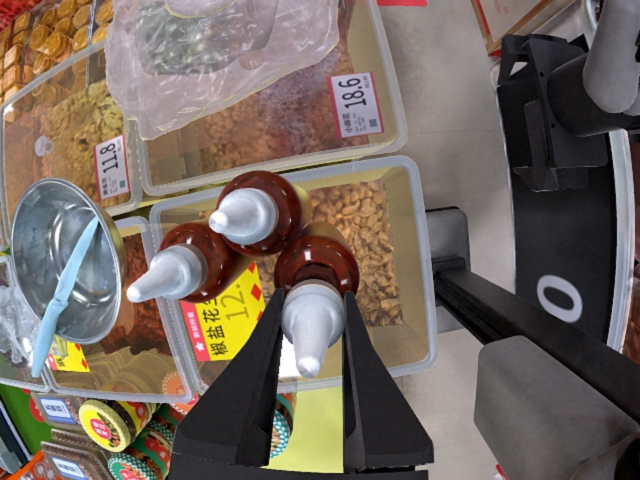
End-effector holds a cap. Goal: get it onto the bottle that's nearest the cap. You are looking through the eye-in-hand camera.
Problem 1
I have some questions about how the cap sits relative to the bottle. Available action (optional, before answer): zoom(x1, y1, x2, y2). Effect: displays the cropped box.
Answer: zoom(230, 220, 420, 410)
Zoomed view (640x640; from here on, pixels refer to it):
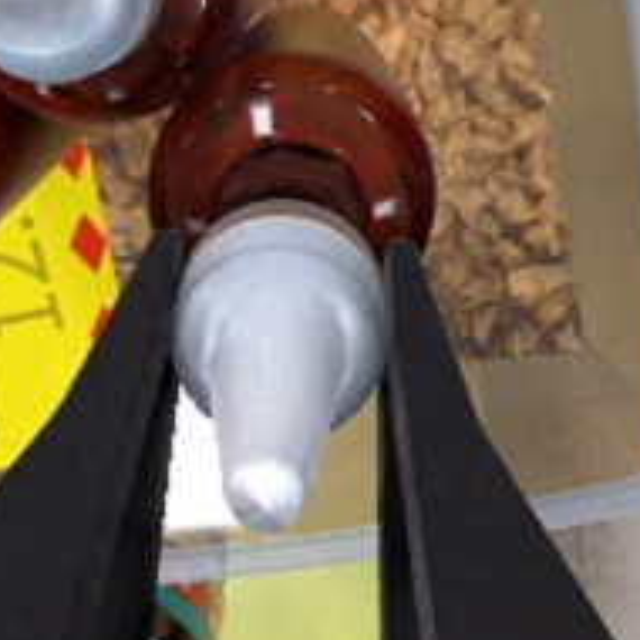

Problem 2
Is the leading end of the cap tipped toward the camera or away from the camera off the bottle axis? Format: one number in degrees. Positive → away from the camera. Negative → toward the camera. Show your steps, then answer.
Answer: Leading end at x=282, y=293
50 mm back along its center line: x=270, y=464
If it were straight, that would be at x=260, y=458
The difference has a component of 4.5 px away from the camera
At about 8.95 px/mm, that's 4.5 / 8.95 = 0.5 mm
Its tail end leans asin(0.5 / 50) = 1° that way, so its leading end points toward the camera
Final answer: -1

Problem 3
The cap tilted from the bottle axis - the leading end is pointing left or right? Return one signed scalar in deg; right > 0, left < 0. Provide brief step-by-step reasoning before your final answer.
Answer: Leading end at x=282, y=293
50 mm back along its center line: x=270, y=464
If it were straight, that would be at x=260, y=458
The difference has a component of 10.2 px right
At about 10.36 px/mm, that's 10.2 / 10.36 = 1.0 mm
Its tail end leans asin(1.0 / 50) = 1° that way, so its leading end points left
Final answer: -1

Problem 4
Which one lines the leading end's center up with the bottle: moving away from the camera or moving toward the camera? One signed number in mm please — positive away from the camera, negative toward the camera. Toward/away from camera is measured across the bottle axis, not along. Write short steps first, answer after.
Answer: Leading end at x=282, y=293, bottle at x=284, y=251
Gap along the axis ≈ 3.1 mm
Pushed straight on, it lands at x=283, y=286
Its miss has a component of 35.0 px away from the camera
Scale that way ≈ 6.66 px/mm
Offset = 35.0 / 6.66 = 5.3 mm
Final answer: -5.3

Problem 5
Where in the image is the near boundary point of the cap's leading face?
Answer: x=295, y=198

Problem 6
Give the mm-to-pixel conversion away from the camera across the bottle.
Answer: 6.7

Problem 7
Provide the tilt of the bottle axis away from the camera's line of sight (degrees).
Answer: 17

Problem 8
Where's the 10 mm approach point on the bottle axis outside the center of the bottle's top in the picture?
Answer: x=280, y=273

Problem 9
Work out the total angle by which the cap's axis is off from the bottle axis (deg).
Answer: 1
